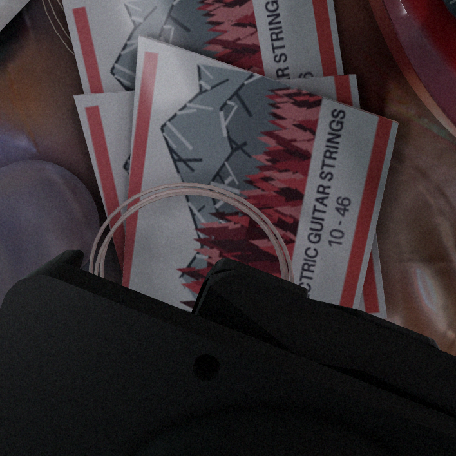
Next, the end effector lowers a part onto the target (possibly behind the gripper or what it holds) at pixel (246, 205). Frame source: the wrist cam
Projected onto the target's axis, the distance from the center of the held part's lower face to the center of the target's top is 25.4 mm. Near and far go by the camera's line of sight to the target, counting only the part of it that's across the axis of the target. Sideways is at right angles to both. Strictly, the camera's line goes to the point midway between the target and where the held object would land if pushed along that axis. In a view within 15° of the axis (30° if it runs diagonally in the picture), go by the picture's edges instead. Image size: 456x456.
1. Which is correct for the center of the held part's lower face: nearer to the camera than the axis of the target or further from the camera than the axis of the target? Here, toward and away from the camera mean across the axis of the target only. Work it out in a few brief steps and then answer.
Leading end at [187, 281], target at [246, 205]
Gap along the axis ≈ 25.4 mm
Pushed straight on, it lands at [202, 251]
Its miss has a component of 59.7 px further from the camera
Scale that way ≈ 2.46 px/mm
Offset = 59.7 / 2.46 = 24.3 mm
Final answer: further
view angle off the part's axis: 28°
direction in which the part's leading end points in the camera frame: [0.09, -0.15, 0.98]
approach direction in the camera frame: [0.08, -0.18, 0.98]
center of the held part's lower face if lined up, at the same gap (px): [237, 229]
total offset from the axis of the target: 25.7 mm
